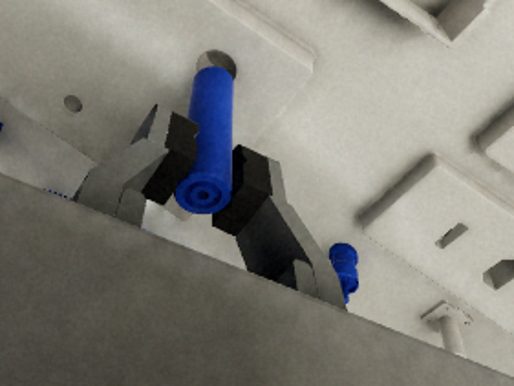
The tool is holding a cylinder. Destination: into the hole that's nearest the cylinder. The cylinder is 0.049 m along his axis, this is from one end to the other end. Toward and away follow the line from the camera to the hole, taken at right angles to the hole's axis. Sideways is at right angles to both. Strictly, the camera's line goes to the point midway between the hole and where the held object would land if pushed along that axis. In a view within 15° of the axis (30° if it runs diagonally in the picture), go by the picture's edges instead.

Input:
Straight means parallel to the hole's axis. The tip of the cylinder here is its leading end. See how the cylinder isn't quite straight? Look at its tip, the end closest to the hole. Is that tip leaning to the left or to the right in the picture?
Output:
Left
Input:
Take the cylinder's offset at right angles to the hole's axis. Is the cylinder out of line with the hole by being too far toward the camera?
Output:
No
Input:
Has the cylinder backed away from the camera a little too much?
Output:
Yes
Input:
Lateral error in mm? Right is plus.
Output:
1.5 mm
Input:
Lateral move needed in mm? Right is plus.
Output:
-1.5 mm
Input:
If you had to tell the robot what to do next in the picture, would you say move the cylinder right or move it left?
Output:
I'd say move it left.
